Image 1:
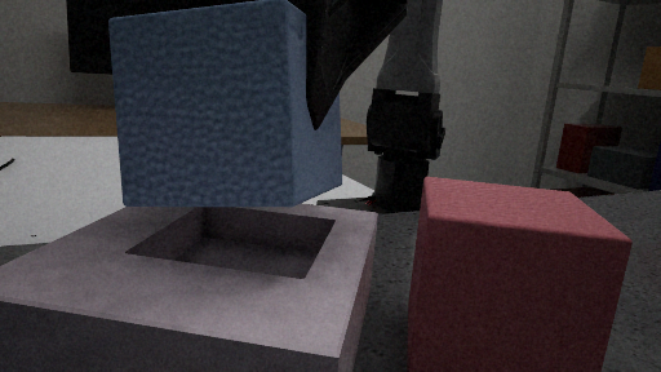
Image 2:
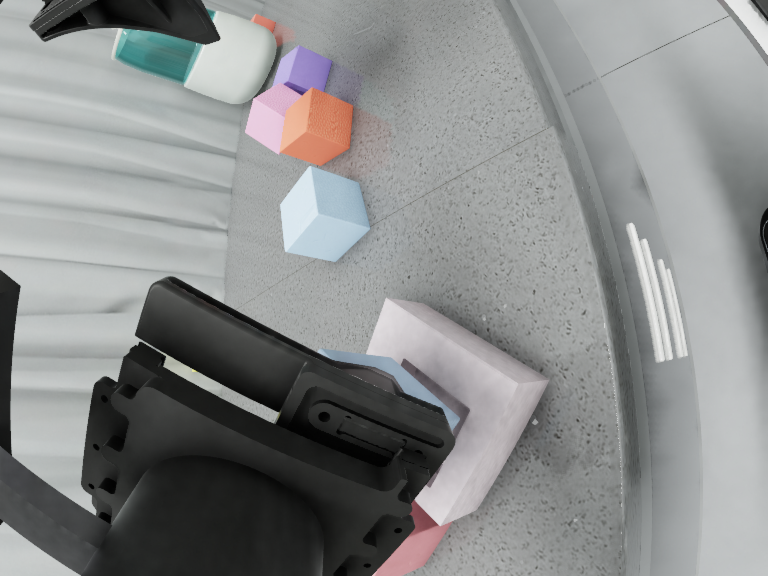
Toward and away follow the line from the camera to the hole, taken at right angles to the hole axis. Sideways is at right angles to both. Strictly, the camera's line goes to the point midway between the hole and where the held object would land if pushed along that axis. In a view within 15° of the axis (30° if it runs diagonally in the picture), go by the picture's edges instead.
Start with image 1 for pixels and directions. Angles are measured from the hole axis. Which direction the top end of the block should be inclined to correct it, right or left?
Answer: It should be inclined to the right.
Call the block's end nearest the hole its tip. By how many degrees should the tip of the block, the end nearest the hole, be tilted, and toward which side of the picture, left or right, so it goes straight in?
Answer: 5° to the left
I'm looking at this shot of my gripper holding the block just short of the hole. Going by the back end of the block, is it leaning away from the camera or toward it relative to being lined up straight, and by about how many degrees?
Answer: Away from the camera, 9°
